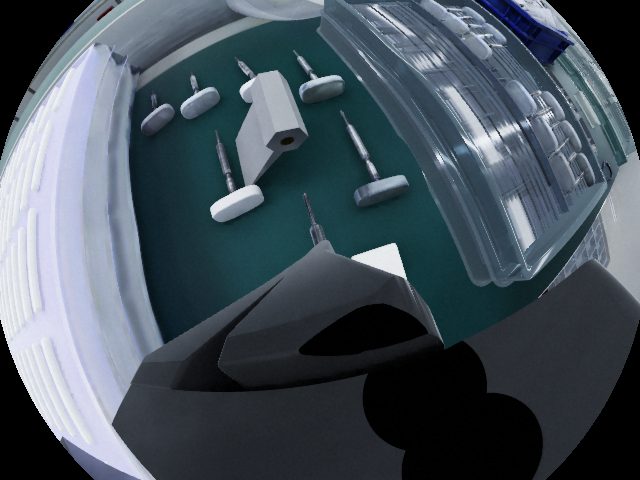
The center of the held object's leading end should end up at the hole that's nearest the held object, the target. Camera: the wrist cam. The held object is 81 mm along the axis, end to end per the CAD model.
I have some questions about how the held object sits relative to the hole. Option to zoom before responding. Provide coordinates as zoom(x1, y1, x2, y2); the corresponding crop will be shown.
zoom(220, 130, 360, 270)
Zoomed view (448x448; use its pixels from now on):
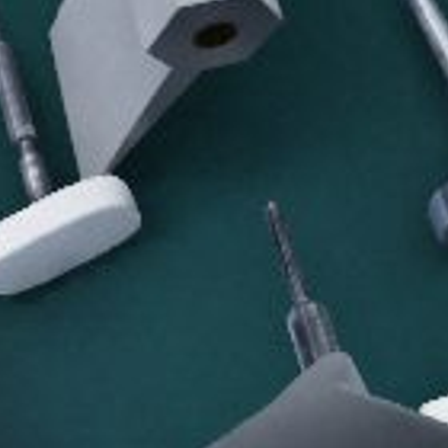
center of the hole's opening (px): (215, 35)
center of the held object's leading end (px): (270, 203)
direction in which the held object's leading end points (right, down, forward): [-0.29, -0.90, 0.31]
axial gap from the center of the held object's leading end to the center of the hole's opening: 0.0301 m
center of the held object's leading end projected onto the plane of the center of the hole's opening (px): (218, 46)
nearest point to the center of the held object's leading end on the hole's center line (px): (268, 196)
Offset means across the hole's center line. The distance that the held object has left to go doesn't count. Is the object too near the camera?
No
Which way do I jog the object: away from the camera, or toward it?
toward
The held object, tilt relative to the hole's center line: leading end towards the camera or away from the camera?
away
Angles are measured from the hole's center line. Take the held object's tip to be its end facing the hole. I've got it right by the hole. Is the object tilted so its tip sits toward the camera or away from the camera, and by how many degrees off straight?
Tip away from the camera, 11.6°
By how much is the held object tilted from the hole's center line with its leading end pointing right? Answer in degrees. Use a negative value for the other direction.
0.3
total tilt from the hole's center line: 11.6 degrees
